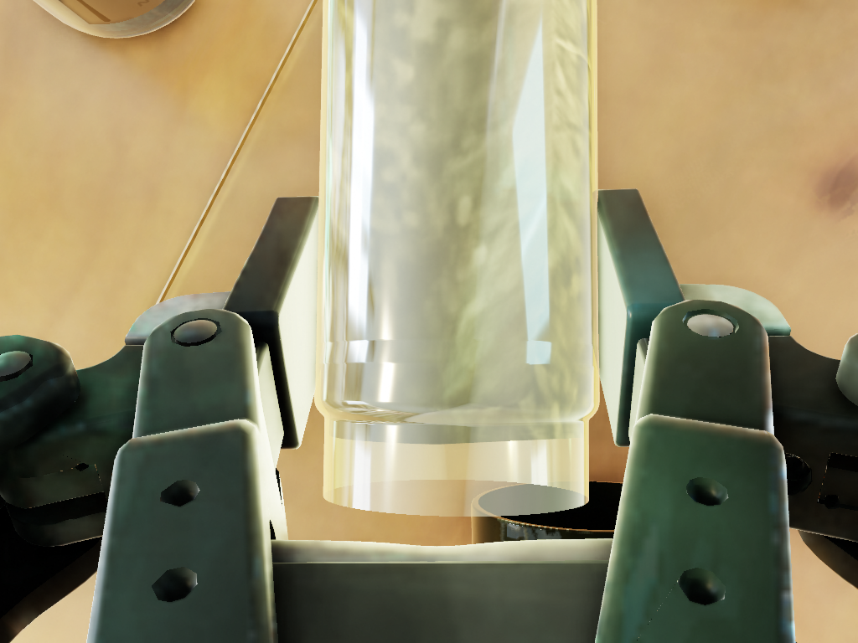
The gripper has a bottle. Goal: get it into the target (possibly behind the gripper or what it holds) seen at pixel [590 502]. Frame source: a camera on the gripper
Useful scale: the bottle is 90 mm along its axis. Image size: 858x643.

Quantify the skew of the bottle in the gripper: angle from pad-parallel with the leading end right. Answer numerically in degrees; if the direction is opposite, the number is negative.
-1
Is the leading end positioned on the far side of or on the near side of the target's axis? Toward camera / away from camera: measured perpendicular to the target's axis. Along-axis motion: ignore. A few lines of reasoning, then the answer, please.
Leading end at [455, 495], target at [590, 502]
Gap along the axis ≈ 7.0 mm
Pushed straight in, it lands at [455, 541]
Its miss has a component of 41.4 px to the near side
Scale that way ≈ 1.39 px/mm
Offset = 41.4 / 1.39 = 29.8 mm
Answer: near side
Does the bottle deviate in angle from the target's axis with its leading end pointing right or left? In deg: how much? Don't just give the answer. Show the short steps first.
Leading end at [455, 495]
50 mm back along its center line: [457, 171]
If it were straight, that would be at [452, 166]
The difference has a component of 3.4 px right
At about 6.47 px/mm, that's 3.4 / 6.47 = 0.5 mm
Its rear end leans asin(0.5 / 50) = 1° that way, so its leading end points left
Answer: 1° left
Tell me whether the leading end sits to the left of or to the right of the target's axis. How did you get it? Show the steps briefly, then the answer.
Leading end at [455, 495], target at [590, 502]
Gap along the axis ≈ 7.0 mm
Pushed straight in, it lands at [455, 541]
Its miss has a component of 134.1 px left
Scale that way ≈ 6.0 px/mm
Offset = 134.1 / 6.0 = 22.3 mm
Answer: left
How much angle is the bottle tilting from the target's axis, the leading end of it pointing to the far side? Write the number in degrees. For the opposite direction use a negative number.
-4
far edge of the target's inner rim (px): [583, 481]
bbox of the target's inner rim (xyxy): [477, 481, 709, 530]
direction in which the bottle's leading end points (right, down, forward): [-0.01, 1.00, -0.07]
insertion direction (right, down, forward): [0.01, 1.00, -0.01]
